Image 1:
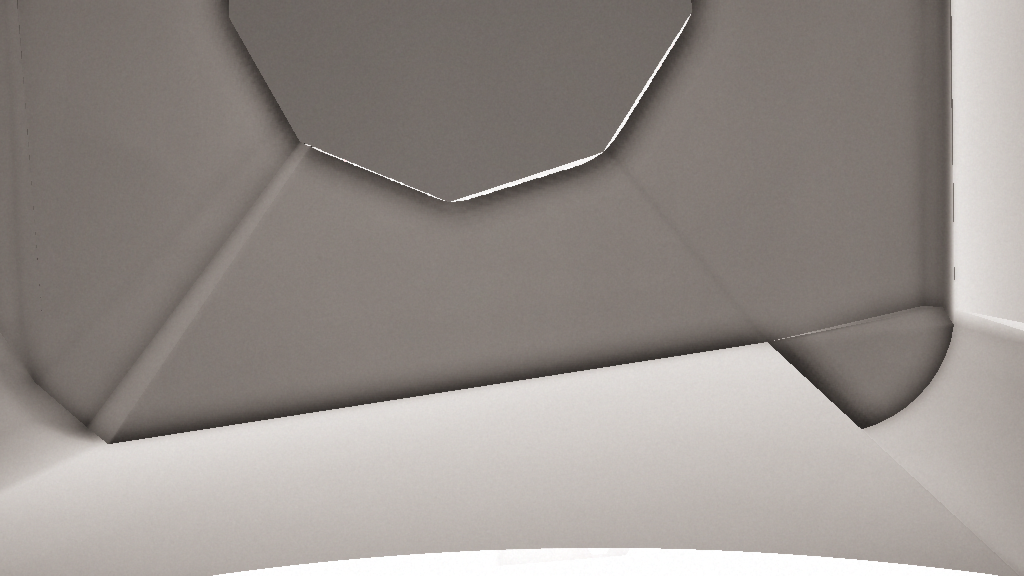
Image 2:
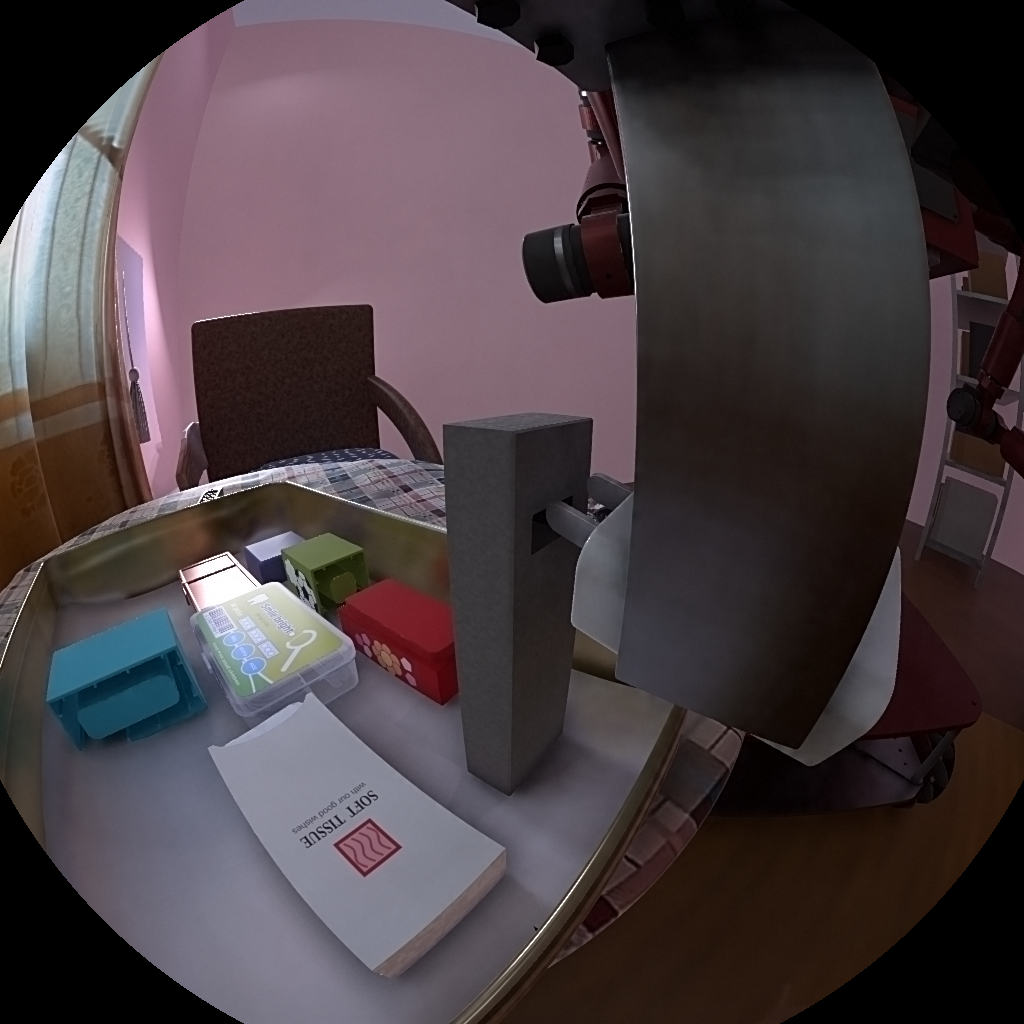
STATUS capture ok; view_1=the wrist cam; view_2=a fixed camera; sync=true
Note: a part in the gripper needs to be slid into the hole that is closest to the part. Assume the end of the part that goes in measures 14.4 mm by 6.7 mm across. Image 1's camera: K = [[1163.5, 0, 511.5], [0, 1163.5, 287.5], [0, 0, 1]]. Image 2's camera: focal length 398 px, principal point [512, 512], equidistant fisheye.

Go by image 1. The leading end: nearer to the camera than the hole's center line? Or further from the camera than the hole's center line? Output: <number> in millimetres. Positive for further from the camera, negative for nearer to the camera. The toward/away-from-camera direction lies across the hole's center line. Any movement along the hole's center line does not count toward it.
-5
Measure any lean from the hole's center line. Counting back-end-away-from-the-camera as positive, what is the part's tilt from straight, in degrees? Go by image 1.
10.1 degrees
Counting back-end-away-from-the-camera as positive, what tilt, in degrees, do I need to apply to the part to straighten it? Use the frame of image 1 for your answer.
-10.1 degrees
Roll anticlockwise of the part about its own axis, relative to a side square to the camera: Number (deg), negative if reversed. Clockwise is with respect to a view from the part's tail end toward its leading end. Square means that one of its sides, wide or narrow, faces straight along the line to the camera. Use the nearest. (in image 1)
12.0
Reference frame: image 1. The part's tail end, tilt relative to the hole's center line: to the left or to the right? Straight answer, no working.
Right
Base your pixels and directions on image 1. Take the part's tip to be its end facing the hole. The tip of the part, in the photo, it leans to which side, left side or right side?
left
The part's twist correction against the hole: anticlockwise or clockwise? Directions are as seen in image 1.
The twist correction is clockwise.
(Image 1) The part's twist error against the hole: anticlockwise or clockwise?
The twist error is anticlockwise.
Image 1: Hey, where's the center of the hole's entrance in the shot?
[555, 537]
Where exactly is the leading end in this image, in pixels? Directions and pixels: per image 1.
[535, 557]
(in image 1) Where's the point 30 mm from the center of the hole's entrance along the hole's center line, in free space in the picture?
[514, 286]
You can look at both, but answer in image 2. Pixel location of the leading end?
[568, 495]
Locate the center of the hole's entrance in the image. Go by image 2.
[553, 523]
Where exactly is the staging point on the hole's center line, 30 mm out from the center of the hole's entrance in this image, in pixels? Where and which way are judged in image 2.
[706, 562]
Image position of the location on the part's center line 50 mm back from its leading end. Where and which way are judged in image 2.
[815, 622]
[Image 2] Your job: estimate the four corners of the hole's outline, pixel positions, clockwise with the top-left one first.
[532, 515], [573, 494], [570, 529], [531, 555]
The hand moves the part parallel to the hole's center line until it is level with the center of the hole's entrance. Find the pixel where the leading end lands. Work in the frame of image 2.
[559, 493]
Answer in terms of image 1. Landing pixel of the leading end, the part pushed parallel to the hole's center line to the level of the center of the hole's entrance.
[538, 573]
